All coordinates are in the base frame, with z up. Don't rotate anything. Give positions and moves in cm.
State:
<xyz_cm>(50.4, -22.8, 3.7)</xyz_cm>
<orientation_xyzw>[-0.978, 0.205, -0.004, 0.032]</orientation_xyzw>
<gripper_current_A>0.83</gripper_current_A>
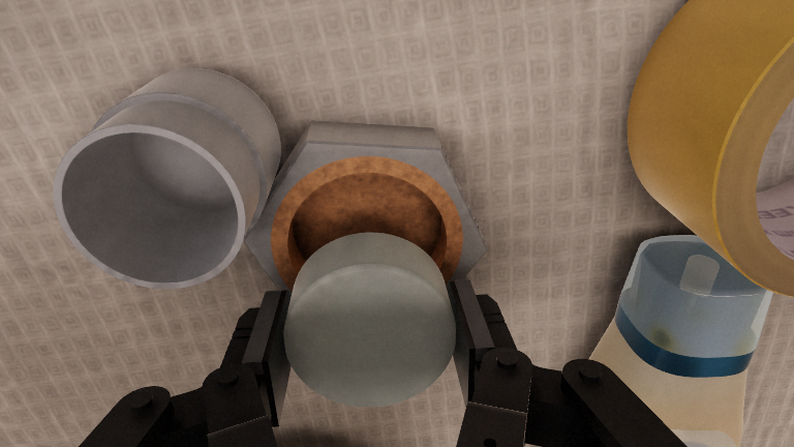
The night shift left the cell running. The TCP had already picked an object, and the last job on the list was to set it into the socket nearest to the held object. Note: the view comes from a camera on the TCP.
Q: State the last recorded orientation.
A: [-0.978, 0.205, -0.004, 0.032]
